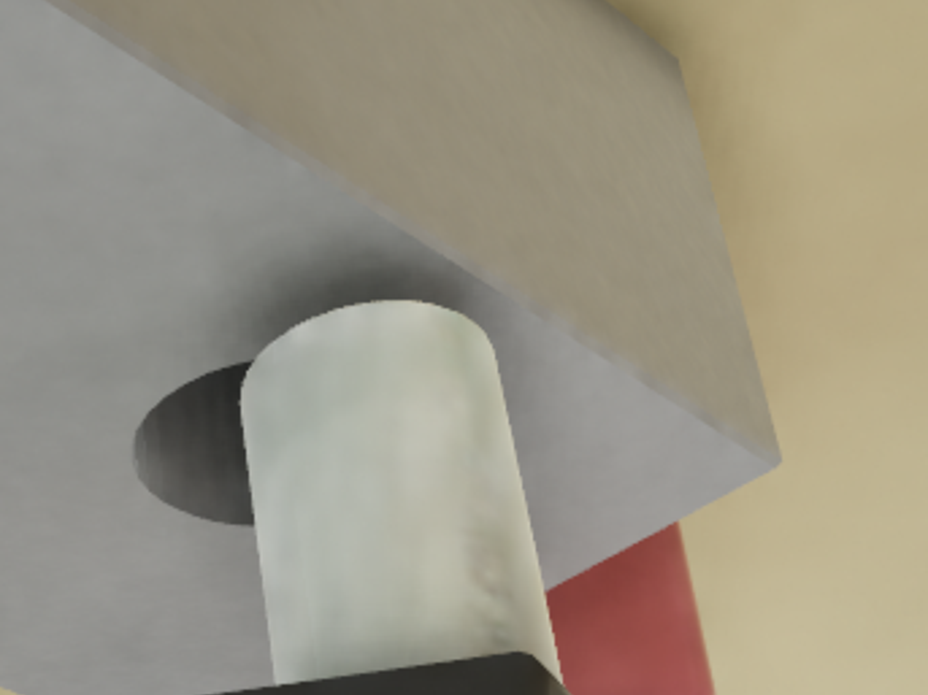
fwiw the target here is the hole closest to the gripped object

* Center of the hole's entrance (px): (279, 445)
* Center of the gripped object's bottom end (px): (364, 361)
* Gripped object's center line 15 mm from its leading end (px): (404, 581)
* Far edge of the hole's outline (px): (292, 524)
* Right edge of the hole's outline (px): (426, 426)
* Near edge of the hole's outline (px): (265, 358)
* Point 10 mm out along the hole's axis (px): (295, 581)
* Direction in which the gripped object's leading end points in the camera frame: [-0.15, -0.81, 0.56]
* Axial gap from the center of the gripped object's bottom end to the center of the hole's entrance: 3.0 mm
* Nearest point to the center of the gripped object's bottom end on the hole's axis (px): (284, 485)
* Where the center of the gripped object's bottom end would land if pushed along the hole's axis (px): (358, 320)
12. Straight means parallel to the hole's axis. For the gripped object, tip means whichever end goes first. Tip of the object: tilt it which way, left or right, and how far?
2° to the right
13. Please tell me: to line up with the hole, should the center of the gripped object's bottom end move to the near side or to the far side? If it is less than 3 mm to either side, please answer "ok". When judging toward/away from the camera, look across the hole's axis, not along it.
Far side
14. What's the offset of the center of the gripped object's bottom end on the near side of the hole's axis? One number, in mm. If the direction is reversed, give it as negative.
+11.8
